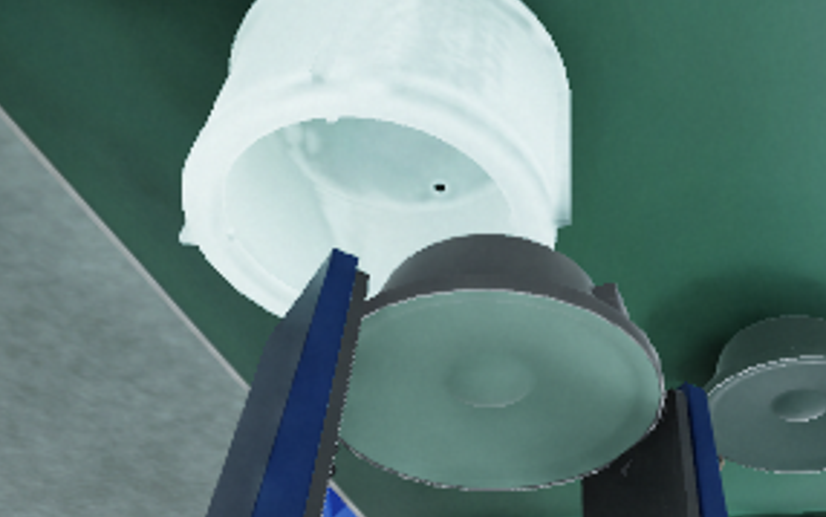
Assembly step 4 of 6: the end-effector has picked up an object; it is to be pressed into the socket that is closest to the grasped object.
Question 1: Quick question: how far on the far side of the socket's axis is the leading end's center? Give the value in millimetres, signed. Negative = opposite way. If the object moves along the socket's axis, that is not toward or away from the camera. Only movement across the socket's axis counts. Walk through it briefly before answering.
Leading end at (490, 297), socket at (367, 232)
Gap along the axis ≈ 7.8 mm
Pushed straight in, it lands at (493, 260)
Its miss has a component of 8.0 px farther from the camera
Scale that way ≈ 3.94 px/mm
Offset = 8.0 / 3.94 = 2.0 mm
=> 2.0
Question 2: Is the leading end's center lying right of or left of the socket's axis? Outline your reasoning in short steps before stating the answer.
Leading end at (490, 297), socket at (367, 232)
Gap along the axis ≈ 7.8 mm
Pushed straight in, it lands at (493, 260)
Its miss has a component of 128.4 px right
Scale that way ≈ 5.92 px/mm
Offset = 128.4 / 5.92 = 21.7 mm
=> right
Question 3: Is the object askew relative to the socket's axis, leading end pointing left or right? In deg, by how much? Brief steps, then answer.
Leading end at (490, 297)
10 mm back along its center line: (488, 348)
If it were straight, that would be at (485, 348)
The difference has a component of 2.7 px right
At about 6.46 px/mm, that's 2.7 / 6.46 = 0.4 mm
Its rear end leans asin(0.4 / 10) = 2° that way, so its leading end points left
=> left, 2 degrees
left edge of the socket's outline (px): (218, 209)
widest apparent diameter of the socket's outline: 299 px
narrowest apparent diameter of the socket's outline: 200 px
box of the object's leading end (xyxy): [389, 226, 592, 358]
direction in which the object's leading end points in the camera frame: [0.02, -0.63, 0.78]
